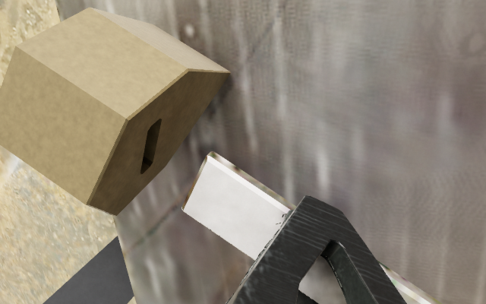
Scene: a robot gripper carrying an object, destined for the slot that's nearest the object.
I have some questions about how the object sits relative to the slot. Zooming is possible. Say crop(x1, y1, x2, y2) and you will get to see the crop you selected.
crop(110, 50, 300, 240)
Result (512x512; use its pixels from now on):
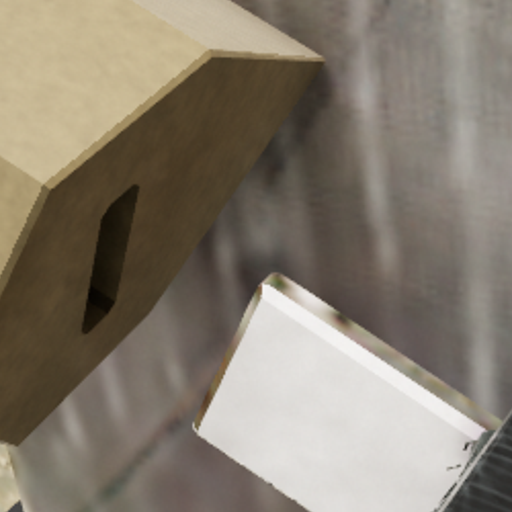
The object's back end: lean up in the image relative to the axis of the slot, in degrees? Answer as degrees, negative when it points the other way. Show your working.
Leading end at [226, 347]
20 mm back along its center line: [389, 456]
If it were straight, that would be at [389, 455]
The difference has a component of 0.5 px down in the image
At about 10.0 px/mm, that's 0.5 / 10.0 = 0.0 mm
Its back end leans asin(0.0 / 20) = 0° that way
So: 0
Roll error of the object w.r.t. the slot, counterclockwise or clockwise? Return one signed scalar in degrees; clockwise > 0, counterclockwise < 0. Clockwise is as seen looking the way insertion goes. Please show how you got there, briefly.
Across its leading end, its midline runs from [188, 414] to [267, 274]
Matched to the slot, that would run from [202, 397] to [252, 291]
So it's rolled about 18° clockwise
So: 18
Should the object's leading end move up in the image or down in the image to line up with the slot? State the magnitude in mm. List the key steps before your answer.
Leading end at [226, 347], slot at [108, 263]
Gap along the axis ≈ 15.2 mm
Pushed straight in, it lands at [106, 267]
Its miss has a component of 5.3 px down in the image
Scale that way ≈ 9.68 px/mm
Offset = 5.3 / 9.68 = 0.5 mm
So: Up, 0.5 mm
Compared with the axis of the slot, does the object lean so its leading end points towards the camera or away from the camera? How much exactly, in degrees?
Towards, 5 deg
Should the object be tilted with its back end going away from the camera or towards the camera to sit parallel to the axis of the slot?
Towards
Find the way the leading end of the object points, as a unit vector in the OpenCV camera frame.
[-0.83, -0.55, 0.06]
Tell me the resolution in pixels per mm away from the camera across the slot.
3.0
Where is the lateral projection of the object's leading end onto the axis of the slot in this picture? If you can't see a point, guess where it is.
[228, 342]
